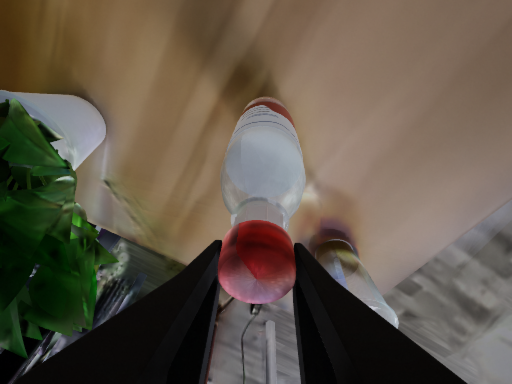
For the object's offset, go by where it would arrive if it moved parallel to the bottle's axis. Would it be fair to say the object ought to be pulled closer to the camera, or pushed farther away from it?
pushed

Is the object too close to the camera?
Yes.

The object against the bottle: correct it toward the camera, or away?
away
